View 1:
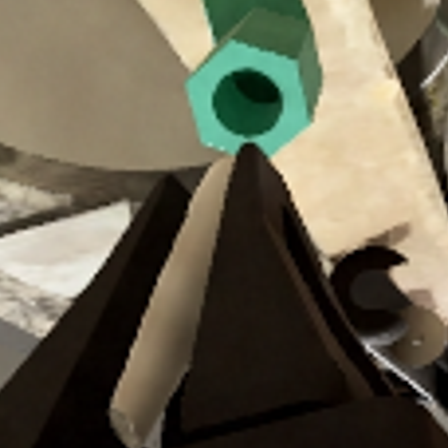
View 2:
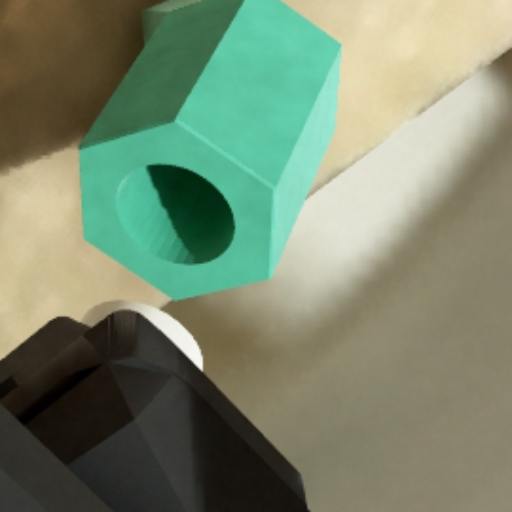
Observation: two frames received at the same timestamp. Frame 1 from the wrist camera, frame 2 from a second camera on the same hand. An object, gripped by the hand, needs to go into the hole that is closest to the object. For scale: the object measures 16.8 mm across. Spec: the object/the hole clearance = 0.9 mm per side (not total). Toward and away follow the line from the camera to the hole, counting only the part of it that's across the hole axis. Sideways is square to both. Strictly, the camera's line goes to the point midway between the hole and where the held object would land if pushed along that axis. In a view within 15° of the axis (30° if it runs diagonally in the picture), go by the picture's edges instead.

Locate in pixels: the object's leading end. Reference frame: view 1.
(240, 190)
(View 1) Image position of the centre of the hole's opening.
(247, 103)
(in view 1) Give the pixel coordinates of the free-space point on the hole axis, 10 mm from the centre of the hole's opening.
(240, 115)
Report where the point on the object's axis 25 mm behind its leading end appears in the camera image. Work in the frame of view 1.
(216, 241)
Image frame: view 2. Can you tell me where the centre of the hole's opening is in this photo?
(174, 215)
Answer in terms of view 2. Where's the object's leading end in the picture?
(139, 350)
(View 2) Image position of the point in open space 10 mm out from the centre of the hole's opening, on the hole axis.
(152, 257)
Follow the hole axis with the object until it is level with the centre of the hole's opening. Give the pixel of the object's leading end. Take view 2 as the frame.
(221, 189)
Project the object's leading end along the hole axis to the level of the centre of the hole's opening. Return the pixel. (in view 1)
(263, 136)
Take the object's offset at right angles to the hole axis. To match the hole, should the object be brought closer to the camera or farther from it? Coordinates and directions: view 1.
Closer
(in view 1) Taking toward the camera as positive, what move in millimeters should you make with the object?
6.2 mm
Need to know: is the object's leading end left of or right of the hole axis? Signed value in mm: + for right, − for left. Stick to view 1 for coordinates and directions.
+7.6
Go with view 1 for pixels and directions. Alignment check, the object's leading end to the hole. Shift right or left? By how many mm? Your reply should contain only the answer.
7.6 mm left
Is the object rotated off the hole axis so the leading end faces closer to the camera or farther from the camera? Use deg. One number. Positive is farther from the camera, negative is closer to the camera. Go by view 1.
0
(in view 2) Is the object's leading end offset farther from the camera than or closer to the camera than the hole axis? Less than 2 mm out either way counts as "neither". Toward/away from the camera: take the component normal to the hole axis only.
Closer
